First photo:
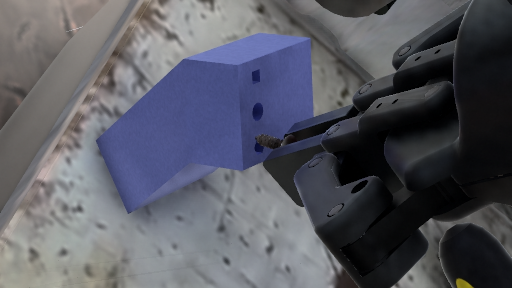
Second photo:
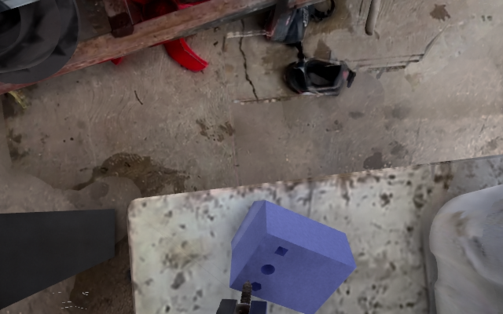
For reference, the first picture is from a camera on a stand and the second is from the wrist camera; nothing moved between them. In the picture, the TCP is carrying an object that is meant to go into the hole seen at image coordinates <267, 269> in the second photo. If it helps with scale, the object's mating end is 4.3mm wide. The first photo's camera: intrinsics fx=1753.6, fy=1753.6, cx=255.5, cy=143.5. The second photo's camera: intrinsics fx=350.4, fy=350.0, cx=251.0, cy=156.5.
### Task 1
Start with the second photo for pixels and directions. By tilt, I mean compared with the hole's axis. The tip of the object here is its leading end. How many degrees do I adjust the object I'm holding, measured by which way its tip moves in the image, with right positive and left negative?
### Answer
-6.3°

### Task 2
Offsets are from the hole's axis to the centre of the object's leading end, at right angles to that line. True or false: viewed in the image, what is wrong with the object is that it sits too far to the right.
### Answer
False

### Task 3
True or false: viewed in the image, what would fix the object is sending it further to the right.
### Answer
True

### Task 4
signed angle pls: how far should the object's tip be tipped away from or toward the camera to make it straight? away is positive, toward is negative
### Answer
+4.4°

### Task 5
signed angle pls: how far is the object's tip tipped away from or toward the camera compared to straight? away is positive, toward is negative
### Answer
-4.4°

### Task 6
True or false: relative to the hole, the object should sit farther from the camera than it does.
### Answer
False

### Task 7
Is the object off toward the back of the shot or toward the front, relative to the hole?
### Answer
Toward the back
